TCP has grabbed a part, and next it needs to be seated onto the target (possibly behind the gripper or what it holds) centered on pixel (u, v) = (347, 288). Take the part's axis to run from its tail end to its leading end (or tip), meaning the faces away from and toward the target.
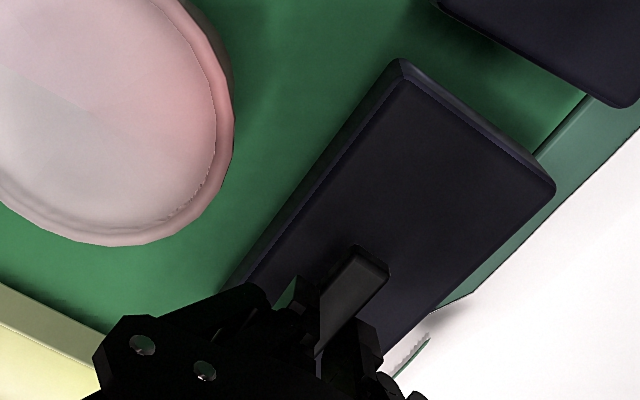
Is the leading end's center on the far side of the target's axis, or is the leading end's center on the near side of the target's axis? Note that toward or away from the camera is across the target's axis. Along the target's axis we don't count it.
near side
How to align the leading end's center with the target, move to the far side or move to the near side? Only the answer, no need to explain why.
far side
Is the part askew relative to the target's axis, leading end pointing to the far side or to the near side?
far side
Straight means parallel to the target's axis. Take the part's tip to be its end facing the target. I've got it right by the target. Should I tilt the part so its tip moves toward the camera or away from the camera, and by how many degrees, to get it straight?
Tip toward the camera, 4°
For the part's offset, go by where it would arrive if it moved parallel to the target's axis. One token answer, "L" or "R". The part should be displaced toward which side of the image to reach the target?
R
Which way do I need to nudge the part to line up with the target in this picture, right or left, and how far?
Right, 8.1 mm
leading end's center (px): [321, 309]
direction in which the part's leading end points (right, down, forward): [0.08, -0.40, 0.91]
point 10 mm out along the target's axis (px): [346, 307]
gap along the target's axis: 17.1 mm
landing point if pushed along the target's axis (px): [325, 277]
